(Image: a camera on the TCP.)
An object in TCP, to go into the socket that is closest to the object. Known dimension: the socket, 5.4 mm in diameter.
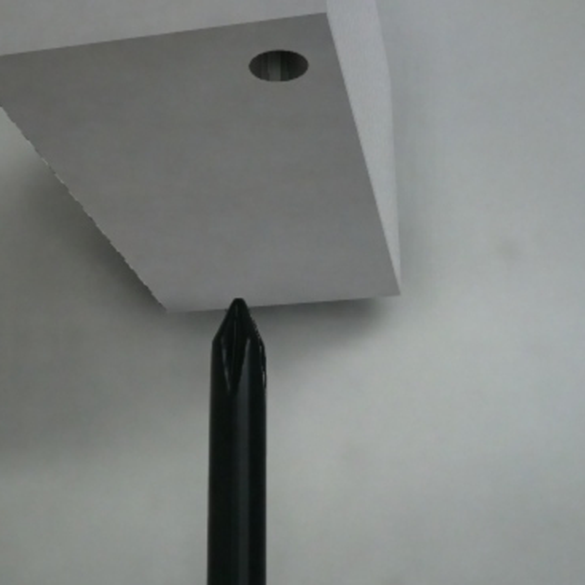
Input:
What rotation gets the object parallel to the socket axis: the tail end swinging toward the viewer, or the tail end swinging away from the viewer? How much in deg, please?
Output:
toward, 3°
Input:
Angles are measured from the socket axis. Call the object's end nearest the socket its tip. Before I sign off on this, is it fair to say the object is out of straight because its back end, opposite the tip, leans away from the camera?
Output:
Yes
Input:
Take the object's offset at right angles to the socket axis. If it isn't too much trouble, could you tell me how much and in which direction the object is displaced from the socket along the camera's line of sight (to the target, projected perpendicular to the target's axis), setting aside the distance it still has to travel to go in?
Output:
2 mm toward the camera
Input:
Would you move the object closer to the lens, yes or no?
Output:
No
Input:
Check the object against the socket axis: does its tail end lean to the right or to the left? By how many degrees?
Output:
left, 1°
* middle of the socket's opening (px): (278, 66)
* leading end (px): (239, 299)
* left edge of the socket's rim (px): (248, 66)
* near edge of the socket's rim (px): (278, 49)
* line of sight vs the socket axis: 58°
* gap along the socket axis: 2.3 cm
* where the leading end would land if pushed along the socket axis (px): (238, 53)
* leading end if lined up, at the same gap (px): (282, 308)
